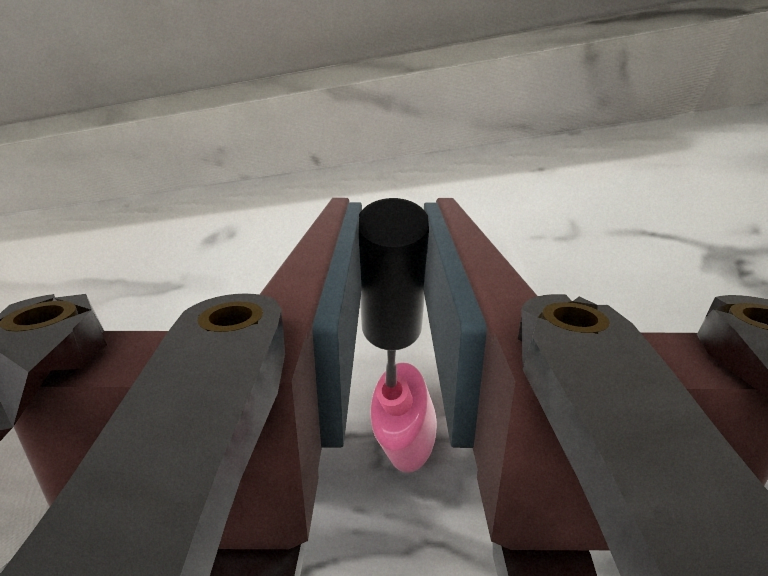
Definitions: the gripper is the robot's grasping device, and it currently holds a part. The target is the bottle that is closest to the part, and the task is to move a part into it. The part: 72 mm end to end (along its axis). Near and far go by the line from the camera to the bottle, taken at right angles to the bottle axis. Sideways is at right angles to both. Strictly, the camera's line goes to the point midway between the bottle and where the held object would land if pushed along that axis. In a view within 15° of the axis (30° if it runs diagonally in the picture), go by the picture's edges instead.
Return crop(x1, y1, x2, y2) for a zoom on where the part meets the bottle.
crop(340, 320, 440, 420)
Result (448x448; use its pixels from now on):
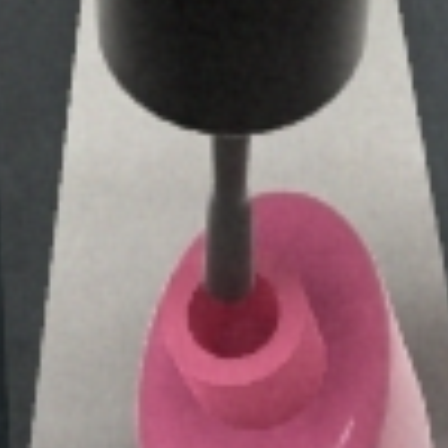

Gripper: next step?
Swing the part's back end 11.8° left, pivoting on its lower end. Move the part 1.3 mm towards the camera. Then push it straight in.
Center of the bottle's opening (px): (233, 313)
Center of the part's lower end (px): (229, 279)
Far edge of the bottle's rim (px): (214, 272)
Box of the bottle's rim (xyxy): [186, 267, 280, 359]
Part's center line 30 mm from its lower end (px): (231, 54)
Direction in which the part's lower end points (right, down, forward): [0.01, 0.63, 0.77]
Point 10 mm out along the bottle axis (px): (209, 263)
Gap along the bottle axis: 3.0 mm
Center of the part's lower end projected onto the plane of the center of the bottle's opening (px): (235, 293)
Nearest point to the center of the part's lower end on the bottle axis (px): (226, 298)
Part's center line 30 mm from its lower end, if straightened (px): (147, 103)
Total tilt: 11.9°
